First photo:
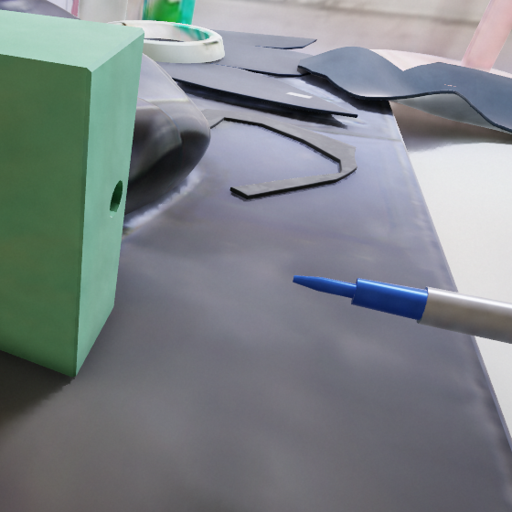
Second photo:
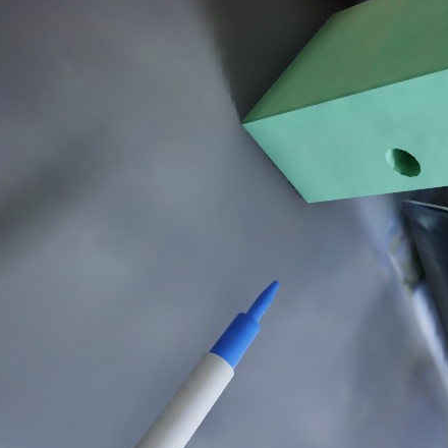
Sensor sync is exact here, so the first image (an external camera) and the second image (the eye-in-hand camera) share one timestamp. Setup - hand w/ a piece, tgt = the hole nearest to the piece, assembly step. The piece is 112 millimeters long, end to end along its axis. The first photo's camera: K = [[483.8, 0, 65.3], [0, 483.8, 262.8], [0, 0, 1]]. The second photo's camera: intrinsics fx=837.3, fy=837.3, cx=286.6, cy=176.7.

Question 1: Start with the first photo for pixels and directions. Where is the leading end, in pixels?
(293, 278)

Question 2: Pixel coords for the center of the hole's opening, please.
(116, 198)

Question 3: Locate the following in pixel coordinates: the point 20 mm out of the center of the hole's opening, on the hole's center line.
(221, 224)

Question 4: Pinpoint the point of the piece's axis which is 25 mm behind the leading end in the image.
(480, 316)

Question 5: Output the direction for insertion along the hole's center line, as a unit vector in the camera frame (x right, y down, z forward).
[-0.91, -0.27, 0.31]

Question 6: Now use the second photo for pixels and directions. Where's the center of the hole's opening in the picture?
(403, 162)

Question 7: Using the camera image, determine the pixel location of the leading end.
(276, 283)

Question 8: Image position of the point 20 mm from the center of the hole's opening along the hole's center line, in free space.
(349, 242)

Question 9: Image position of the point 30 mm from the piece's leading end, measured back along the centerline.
(172, 428)

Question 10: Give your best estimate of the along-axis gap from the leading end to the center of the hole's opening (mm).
33.6 mm

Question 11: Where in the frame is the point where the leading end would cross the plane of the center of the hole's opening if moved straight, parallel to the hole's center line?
(373, 145)

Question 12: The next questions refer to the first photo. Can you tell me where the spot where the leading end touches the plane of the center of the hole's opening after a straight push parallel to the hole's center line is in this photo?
(105, 228)

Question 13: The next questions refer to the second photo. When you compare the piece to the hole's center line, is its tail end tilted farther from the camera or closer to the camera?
Closer

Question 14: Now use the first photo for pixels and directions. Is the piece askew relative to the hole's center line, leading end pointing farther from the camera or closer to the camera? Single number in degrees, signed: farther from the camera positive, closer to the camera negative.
8

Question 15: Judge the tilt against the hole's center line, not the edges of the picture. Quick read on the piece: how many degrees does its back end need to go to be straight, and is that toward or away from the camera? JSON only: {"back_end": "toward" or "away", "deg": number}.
{"back_end": "away", "deg": 8}
